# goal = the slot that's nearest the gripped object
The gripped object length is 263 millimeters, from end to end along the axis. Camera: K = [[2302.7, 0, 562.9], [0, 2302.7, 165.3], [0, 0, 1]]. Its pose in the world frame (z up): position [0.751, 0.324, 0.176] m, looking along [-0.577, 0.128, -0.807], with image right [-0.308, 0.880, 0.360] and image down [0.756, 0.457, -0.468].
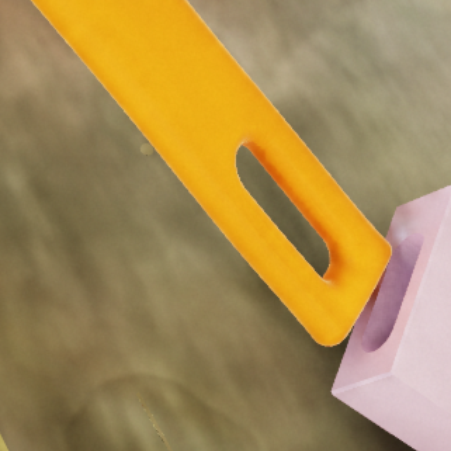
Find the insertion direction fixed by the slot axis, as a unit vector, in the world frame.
[-0.08, 0.92, -0.38]
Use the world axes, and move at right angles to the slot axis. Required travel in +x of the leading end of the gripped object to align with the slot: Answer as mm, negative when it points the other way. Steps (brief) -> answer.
Move down in the image ≈ -4.0 mm, along [0.85, -0.14, -0.51]
Move away from the camera ≈ -1.4 mm, along [-0.53, -0.36, -0.77]
x: -4.0 × 0.85 + -1.4 × -0.53 = -2.7 mm
So: -2.7
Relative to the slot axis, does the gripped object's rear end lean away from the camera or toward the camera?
Toward
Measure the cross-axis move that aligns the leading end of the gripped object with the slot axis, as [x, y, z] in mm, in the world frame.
[-2.6, 1.0, 3.1]
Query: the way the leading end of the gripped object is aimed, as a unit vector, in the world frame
[0.10, 0.84, -0.54]
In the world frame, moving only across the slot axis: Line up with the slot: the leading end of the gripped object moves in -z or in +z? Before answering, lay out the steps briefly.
Move down in the image ≈ -4.0 mm, along [0.85, -0.14, -0.51]
Move away from the camera ≈ -1.4 mm, along [-0.53, -0.36, -0.77]
z: -4.0 × -0.51 + -1.4 × -0.77 = 3.1 mm
So: +z
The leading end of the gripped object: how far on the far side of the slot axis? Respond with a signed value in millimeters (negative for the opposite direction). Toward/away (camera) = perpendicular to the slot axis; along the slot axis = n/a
+1.4
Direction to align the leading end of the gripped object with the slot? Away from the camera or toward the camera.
Toward
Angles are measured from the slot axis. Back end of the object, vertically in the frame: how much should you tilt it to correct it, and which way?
14°, down
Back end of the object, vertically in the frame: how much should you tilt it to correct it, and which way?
14°, down
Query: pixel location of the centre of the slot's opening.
(392, 292)
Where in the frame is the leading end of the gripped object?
(361, 302)
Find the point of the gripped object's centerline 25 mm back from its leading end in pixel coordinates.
(268, 188)
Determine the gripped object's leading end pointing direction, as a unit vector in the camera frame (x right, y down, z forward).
[0.51, 0.71, 0.48]
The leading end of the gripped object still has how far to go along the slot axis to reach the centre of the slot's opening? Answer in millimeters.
2.7 mm
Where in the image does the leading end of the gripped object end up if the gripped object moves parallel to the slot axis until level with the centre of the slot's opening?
(374, 311)
